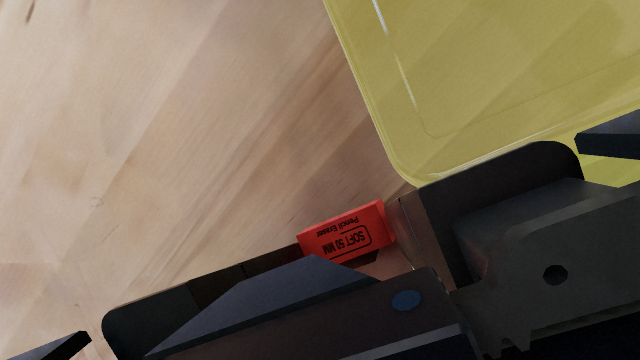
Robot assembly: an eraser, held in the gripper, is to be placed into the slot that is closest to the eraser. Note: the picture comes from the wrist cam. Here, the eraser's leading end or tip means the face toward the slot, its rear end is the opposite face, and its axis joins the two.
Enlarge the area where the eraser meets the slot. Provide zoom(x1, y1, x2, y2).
zoom(220, 140, 440, 360)
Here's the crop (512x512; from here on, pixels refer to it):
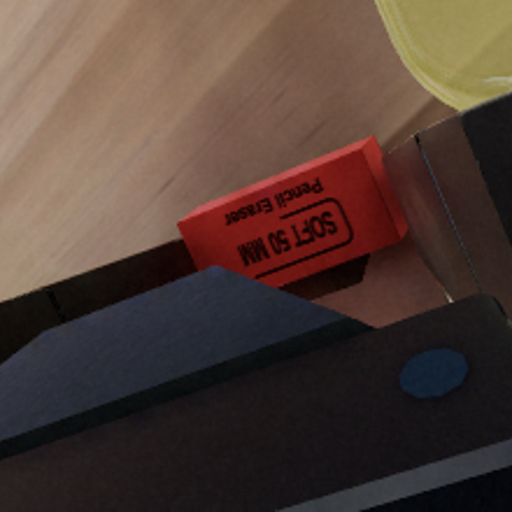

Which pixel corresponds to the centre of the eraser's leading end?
(314, 266)

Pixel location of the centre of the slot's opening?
(269, 299)

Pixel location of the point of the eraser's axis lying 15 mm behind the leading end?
(284, 201)

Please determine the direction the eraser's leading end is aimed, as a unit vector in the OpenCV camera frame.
[0.41, 0.91, 0.07]

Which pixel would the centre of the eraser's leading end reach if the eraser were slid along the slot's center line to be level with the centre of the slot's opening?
(318, 275)

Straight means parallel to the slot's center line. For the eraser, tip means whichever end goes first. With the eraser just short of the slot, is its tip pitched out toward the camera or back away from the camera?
Out toward the camera

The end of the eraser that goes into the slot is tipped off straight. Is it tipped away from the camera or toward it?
toward
